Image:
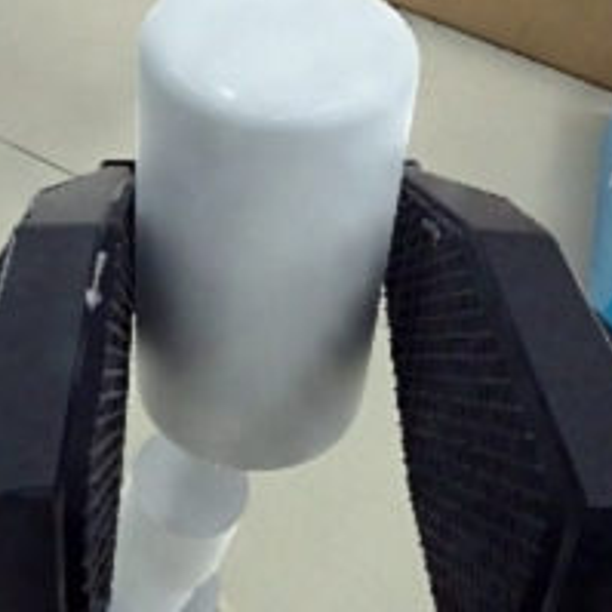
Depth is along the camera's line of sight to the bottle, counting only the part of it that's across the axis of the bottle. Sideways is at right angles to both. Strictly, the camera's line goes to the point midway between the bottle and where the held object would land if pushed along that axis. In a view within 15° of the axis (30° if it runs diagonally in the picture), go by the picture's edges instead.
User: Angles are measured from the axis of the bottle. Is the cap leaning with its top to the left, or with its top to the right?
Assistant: Top to the left
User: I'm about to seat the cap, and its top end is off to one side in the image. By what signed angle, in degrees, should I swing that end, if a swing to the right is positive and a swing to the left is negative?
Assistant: 12°
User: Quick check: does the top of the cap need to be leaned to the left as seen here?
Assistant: No.
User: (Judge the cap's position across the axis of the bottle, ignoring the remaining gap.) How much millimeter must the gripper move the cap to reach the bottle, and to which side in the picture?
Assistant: 0.9 mm to the left
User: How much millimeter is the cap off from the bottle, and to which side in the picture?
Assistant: 0.9 mm to the right
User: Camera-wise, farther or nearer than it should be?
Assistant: Nearer
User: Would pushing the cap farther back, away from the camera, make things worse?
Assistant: No
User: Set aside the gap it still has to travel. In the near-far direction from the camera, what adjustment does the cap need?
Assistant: Move it farther from the camera.
